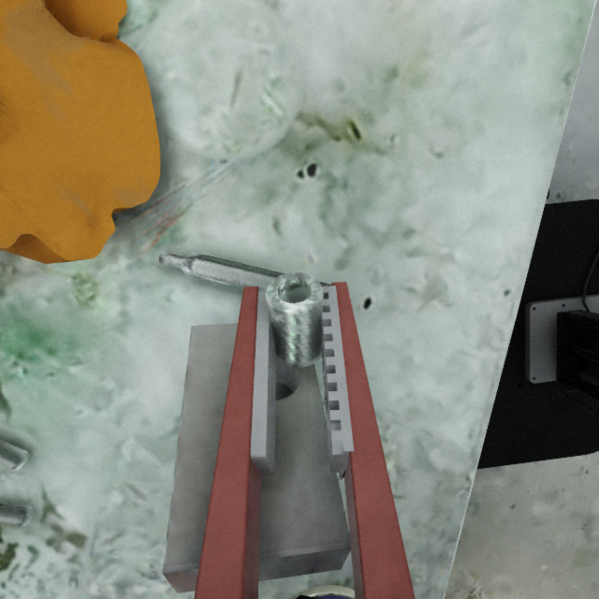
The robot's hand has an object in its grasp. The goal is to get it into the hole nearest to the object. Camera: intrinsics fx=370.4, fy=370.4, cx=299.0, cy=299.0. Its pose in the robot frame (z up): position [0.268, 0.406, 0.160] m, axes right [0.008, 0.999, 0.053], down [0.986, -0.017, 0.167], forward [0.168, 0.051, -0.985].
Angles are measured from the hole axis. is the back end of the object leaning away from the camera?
no

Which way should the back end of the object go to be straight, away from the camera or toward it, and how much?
Away from the camera, 7.2 degrees.

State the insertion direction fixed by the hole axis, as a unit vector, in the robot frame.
[0.84, -0.03, -0.54]
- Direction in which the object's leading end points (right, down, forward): [0.05, 0.66, 0.75]

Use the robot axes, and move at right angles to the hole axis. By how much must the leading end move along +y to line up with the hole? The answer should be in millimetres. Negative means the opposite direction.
-8
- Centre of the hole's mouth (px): (270, 377)
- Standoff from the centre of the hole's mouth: 13 mm
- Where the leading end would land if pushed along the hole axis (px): (297, 376)
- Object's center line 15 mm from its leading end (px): (296, 317)
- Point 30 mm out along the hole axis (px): (270, 306)

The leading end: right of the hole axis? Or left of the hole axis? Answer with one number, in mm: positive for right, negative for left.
8

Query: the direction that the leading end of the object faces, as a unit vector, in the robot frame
[0.77, 0.07, -0.63]
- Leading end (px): (299, 349)
